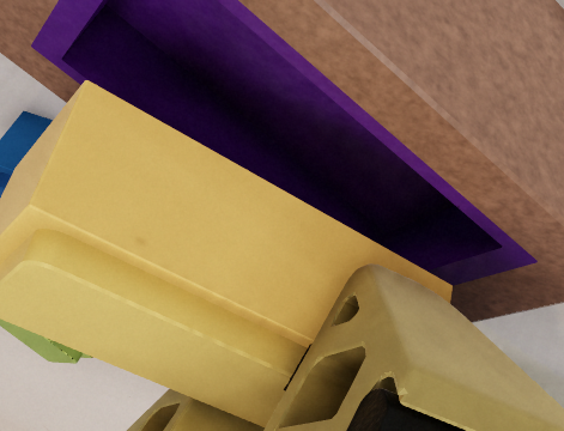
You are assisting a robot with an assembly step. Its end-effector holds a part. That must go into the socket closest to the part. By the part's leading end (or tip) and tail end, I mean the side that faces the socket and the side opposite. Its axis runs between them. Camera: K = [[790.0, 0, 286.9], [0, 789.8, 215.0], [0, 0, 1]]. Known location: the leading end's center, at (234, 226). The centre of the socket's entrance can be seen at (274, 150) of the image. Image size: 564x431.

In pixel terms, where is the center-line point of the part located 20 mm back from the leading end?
(199, 344)

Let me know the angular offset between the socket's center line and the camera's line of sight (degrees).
55 degrees

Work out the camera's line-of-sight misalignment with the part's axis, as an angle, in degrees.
62 degrees

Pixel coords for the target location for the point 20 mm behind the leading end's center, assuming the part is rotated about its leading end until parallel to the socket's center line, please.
(175, 334)

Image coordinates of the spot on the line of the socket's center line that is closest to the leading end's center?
(242, 208)

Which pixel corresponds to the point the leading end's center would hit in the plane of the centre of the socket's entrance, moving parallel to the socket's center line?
(266, 169)

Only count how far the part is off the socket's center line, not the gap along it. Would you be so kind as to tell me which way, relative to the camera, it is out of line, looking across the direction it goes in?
Away from the camera

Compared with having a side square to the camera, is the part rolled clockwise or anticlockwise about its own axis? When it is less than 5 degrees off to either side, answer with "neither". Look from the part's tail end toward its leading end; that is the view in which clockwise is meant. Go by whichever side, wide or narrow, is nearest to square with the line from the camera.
clockwise

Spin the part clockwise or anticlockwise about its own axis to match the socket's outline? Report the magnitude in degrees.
0 degrees
